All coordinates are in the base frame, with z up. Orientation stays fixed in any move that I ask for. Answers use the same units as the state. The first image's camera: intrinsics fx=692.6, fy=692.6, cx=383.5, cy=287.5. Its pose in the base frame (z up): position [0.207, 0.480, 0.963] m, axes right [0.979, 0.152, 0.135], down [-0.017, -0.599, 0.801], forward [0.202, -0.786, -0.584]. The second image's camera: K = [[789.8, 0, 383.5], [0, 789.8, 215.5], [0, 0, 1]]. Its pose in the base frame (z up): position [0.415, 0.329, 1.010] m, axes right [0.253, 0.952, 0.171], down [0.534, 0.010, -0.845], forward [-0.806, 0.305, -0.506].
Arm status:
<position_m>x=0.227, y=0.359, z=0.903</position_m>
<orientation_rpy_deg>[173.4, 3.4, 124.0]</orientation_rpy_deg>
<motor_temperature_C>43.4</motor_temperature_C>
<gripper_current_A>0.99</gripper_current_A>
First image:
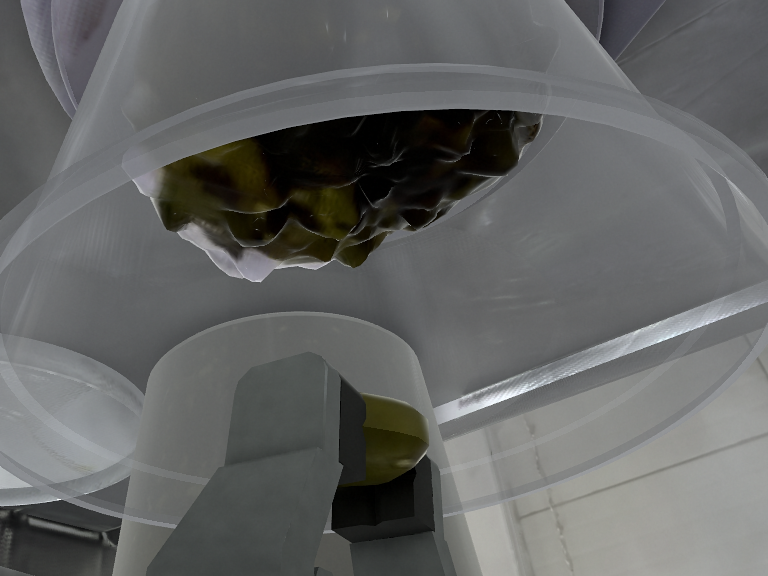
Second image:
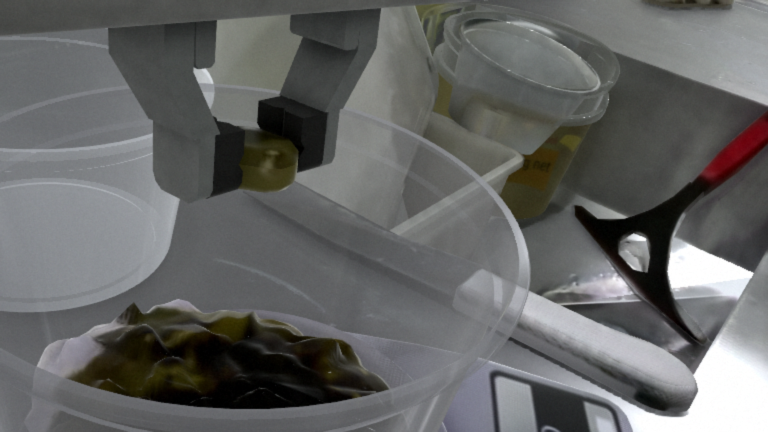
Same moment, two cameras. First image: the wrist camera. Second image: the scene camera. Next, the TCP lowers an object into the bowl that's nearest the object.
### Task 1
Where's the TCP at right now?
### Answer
x=0.227, y=0.359, z=0.903
